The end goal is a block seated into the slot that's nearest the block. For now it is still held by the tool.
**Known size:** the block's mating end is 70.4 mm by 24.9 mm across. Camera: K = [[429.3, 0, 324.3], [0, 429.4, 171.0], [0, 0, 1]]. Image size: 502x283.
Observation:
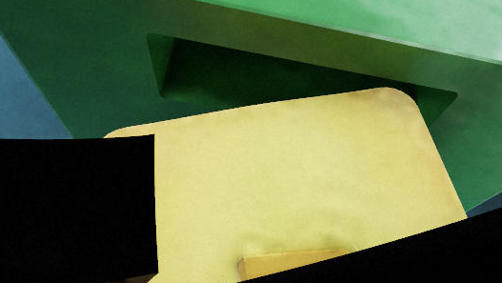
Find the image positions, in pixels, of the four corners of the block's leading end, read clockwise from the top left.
x=102, y=127, x=388, y=79, x=365, y=136, x=136, y=181
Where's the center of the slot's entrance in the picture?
x=303, y=95
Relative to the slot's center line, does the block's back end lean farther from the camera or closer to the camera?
closer
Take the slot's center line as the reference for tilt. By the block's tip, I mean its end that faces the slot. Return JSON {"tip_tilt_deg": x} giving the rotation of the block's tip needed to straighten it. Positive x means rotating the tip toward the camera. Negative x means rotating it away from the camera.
{"tip_tilt_deg": 4}
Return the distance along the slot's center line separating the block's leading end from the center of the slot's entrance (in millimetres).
10.8
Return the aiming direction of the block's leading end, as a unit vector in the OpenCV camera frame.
[-0.29, -0.87, 0.40]
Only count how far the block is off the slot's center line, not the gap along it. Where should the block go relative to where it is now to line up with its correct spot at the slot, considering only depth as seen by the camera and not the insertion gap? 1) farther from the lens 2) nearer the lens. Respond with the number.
2
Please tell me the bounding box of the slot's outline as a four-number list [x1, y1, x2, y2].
[144, 31, 461, 141]
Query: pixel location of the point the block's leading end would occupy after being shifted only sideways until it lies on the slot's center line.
x=299, y=133
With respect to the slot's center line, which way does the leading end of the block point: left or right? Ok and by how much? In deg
20° left
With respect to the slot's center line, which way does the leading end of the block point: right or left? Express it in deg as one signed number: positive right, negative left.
-20
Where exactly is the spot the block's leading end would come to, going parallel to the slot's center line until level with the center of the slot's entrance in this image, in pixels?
x=263, y=94
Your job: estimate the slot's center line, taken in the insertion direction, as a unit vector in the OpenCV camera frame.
[0.07, -0.91, 0.40]
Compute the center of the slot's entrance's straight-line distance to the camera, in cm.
10.8 cm
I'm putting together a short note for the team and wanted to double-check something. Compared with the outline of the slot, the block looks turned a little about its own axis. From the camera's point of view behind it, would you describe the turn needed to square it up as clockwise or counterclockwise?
Clockwise
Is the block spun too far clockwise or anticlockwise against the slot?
anticlockwise
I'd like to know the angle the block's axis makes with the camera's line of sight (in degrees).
59
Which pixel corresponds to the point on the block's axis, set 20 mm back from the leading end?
x=277, y=207
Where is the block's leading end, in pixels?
x=257, y=132
